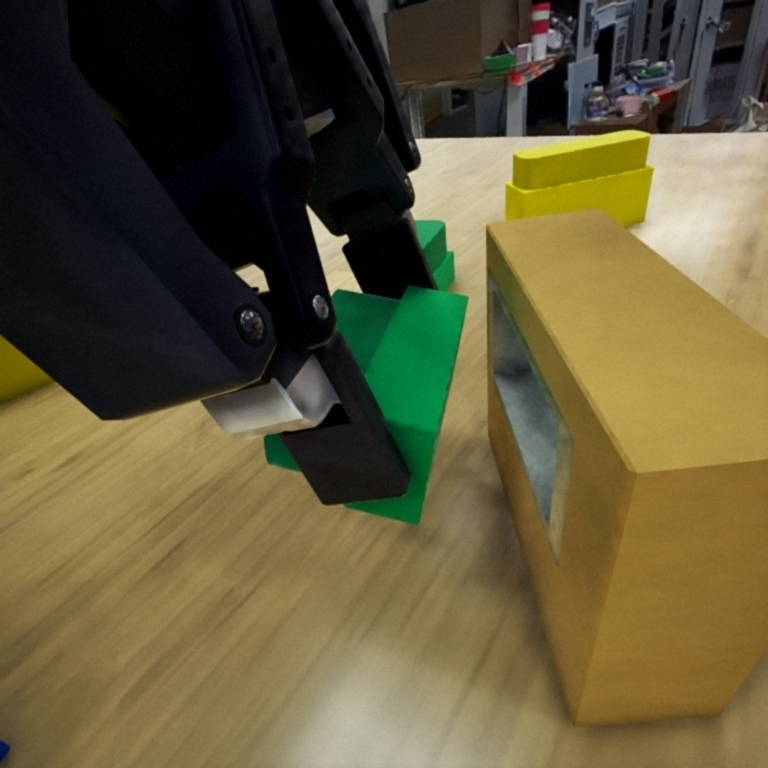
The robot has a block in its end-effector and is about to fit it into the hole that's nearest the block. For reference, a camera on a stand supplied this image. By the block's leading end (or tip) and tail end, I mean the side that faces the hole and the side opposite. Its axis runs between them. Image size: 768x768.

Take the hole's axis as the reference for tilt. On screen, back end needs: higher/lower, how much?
Lower, 19°
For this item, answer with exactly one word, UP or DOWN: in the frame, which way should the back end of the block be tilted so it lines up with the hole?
DOWN
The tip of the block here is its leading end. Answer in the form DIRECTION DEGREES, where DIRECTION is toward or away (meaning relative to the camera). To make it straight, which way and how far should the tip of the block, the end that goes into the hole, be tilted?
away 4
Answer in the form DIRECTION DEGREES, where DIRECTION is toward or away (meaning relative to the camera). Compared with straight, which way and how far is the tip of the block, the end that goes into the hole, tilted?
toward 4
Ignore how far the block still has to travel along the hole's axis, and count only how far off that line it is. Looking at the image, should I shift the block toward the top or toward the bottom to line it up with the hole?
Shift it toward the bottom of the image.
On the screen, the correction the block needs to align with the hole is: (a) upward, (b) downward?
(b) downward
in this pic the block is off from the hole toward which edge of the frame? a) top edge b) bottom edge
a
